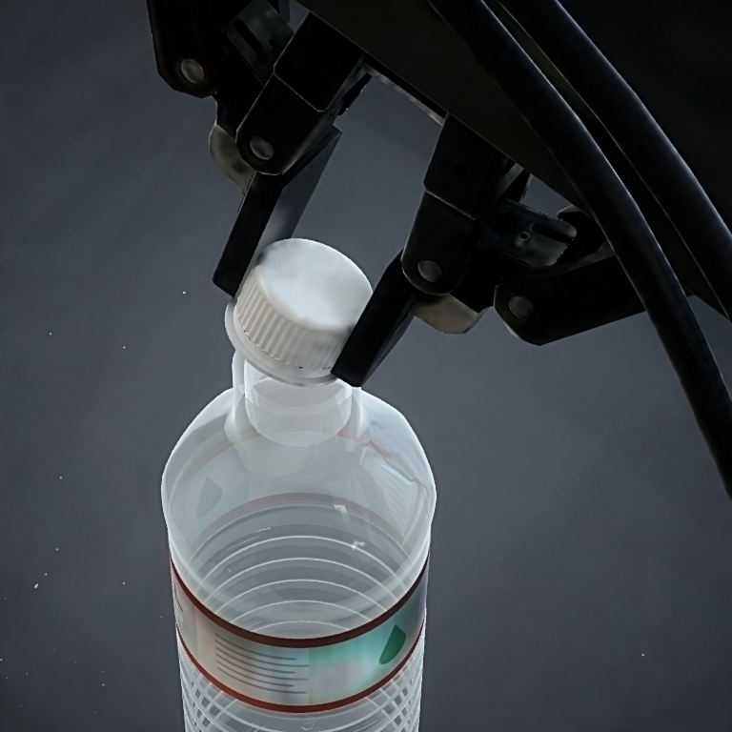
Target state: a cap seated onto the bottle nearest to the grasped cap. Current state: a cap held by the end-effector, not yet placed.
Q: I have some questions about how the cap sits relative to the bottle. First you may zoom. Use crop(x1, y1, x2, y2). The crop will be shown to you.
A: crop(150, 240, 400, 490)
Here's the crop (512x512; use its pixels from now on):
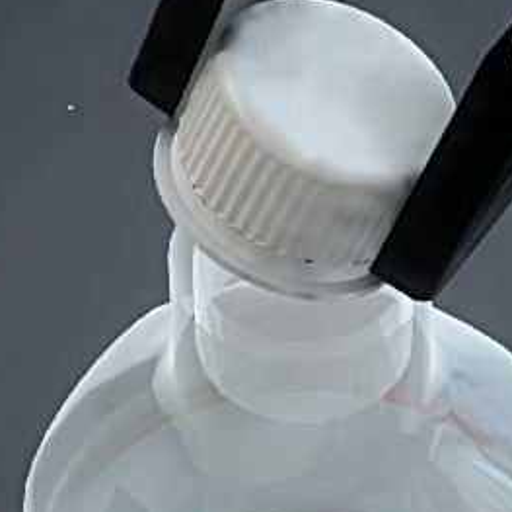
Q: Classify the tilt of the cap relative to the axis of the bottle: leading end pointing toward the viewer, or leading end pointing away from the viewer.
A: Toward
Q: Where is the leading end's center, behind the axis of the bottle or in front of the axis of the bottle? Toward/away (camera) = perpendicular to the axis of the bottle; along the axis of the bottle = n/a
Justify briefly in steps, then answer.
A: Leading end at (281, 199), bottle at (304, 253)
Gap along the axis ≈ 6.5 mm
Pushed straight on, it lands at (281, 240)
Its miss has a component of 13.1 px away from the viewer
Scale that way ≈ 7.86 px/mm
Offset = 13.1 / 7.86 = 1.7 mm
Final answer: Behind
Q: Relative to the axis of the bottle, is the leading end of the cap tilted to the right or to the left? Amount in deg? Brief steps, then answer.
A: Leading end at (281, 199)
10 mm back along its center line: (318, 130)
If it were straight, that would be at (281, 133)
The difference has a component of 37.0 px to the right
At about 10.3 px/mm, that's 37.0 / 10.3 = 3.6 mm
Its top leans asin(3.6 / 10) = 21° that way, so its leading end points to the left
Final answer: Left, 21 degrees
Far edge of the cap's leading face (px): (277, 102)
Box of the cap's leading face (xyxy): [151, 97, 409, 304]
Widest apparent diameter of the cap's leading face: 276 px
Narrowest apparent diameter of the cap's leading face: 181 px
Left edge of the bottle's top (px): (192, 253)
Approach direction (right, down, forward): [-0.03, 0.62, 0.78]
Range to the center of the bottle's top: 45.3 cm
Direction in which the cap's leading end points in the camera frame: [-0.38, 0.66, 0.65]
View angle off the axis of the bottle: 39 degrees
